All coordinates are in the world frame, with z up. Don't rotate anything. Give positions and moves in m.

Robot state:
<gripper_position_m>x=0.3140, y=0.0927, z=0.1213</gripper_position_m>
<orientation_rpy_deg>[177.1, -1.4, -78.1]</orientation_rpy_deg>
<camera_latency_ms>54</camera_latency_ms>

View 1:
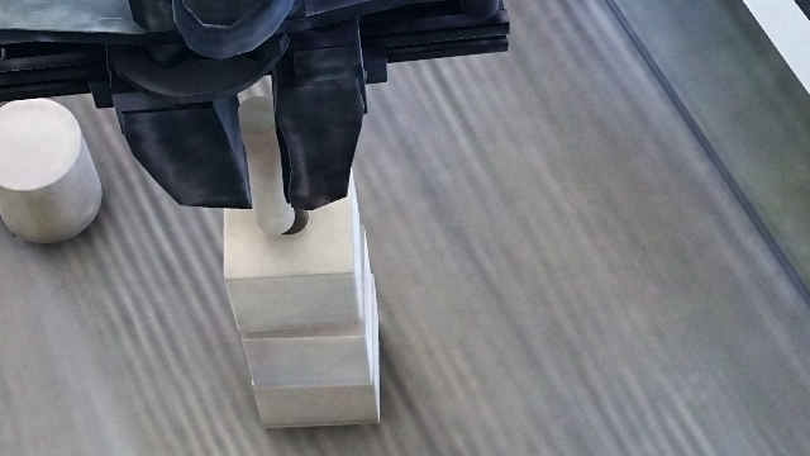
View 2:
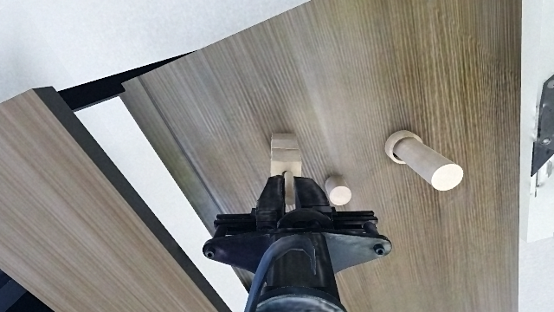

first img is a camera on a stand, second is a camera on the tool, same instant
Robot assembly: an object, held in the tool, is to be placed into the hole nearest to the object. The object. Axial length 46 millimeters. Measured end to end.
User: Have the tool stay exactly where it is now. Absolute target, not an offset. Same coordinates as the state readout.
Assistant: x=0.3140, y=0.0927, z=0.1213
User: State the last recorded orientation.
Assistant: [177.1, -1.4, -78.1]
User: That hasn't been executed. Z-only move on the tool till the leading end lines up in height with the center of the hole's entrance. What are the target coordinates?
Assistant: x=0.3140, y=0.0927, z=0.1173
